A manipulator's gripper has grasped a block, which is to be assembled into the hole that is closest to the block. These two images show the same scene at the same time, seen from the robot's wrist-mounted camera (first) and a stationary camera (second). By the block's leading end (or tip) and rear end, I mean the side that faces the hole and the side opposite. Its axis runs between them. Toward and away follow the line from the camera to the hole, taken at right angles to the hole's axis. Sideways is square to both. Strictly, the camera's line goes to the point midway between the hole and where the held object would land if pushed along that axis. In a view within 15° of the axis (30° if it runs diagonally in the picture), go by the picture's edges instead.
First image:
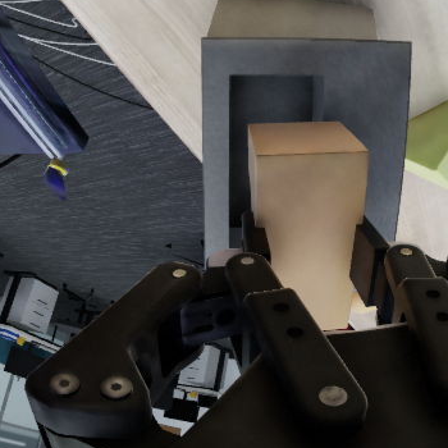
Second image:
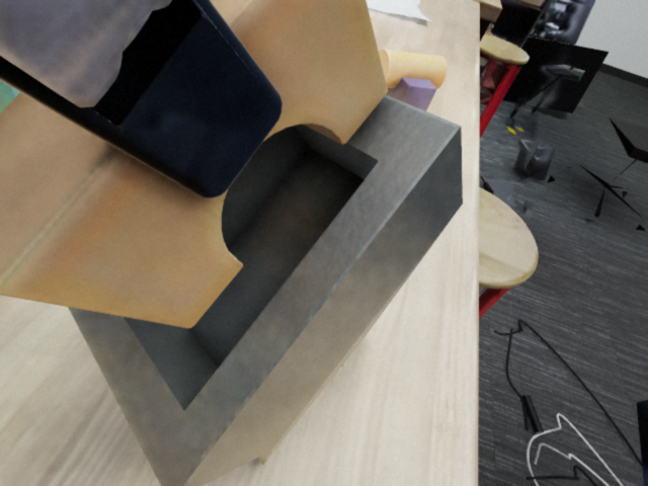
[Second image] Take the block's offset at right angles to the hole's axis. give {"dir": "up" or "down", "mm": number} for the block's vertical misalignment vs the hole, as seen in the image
{"dir": "up", "mm": 17}

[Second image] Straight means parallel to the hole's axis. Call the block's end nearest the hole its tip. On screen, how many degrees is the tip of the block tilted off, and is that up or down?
5°, down

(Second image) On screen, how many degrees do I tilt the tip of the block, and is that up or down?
5°, up
